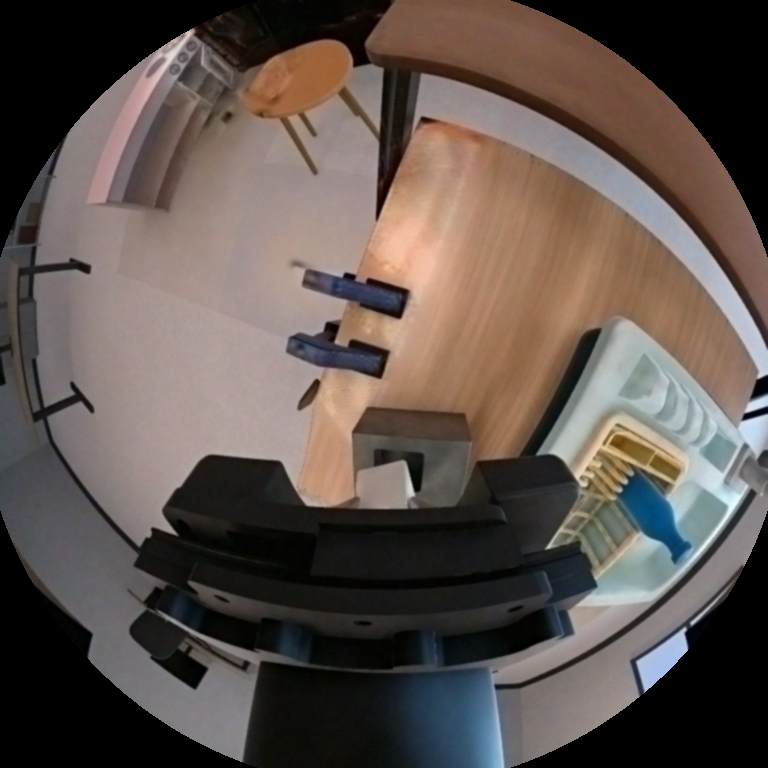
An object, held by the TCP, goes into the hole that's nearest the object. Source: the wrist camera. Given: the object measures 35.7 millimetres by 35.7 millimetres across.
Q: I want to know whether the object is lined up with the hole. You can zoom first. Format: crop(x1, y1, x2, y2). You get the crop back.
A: crop(330, 410, 470, 550)
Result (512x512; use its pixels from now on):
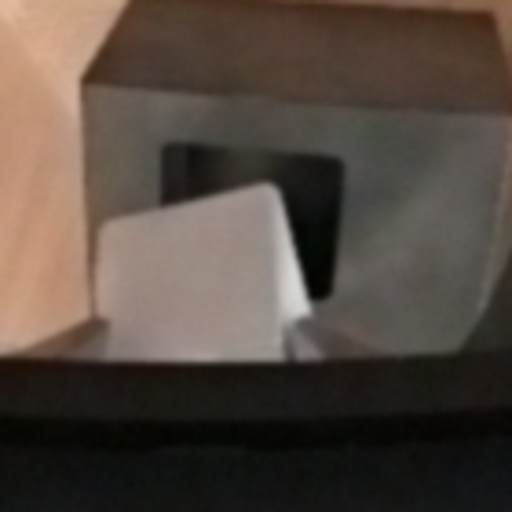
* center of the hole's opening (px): (249, 225)
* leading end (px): (209, 280)
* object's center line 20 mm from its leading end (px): (209, 328)
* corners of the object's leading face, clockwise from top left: (96, 221), (275, 178), (317, 334), (146, 373)
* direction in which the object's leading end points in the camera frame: [0.00, -0.08, 1.00]
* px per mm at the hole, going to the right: 4.8
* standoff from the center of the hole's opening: 16.4 mm
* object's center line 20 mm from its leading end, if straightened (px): (191, 346)
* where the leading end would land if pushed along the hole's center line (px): (221, 234)
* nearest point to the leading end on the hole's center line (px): (239, 272)
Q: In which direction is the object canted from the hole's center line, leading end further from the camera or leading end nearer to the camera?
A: further
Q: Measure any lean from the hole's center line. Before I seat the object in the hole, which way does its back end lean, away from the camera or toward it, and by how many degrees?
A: Toward the camera, by 14 degrees.
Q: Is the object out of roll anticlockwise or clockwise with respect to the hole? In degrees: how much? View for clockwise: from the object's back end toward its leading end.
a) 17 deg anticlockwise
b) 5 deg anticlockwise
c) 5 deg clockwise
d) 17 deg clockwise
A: a
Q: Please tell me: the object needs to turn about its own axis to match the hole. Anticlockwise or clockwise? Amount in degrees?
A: 17 deg clockwise
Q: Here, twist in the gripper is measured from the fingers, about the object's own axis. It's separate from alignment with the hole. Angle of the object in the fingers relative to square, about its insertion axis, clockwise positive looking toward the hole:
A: -14°
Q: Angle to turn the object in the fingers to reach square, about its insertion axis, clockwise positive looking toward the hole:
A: +14°
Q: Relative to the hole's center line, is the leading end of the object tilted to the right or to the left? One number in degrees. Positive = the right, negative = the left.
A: -7
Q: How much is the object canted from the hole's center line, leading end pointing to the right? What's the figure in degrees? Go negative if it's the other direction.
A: -7
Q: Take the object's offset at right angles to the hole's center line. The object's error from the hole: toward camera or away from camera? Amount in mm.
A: Away from camera, 3.9 mm.
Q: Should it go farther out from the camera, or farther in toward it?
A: Farther in toward the camera, 3.9 mm.
